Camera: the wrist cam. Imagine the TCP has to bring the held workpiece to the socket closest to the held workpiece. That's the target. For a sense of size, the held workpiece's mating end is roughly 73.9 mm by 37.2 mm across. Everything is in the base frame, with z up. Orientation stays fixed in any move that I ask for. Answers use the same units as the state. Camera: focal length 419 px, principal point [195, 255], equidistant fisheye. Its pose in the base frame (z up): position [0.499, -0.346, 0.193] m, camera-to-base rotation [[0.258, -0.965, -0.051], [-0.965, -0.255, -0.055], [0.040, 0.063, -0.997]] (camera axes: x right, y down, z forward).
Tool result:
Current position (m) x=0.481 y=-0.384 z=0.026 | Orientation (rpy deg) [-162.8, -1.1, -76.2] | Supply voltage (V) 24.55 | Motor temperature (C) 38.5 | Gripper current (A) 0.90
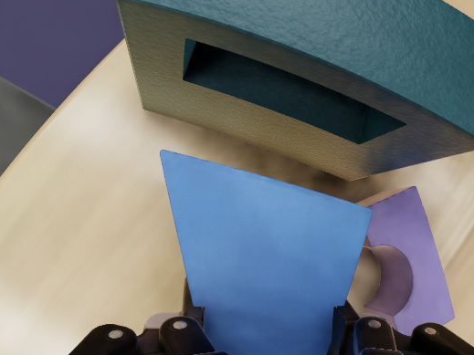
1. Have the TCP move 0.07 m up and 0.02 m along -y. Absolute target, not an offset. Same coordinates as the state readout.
x=0.481 y=-0.404 z=0.096
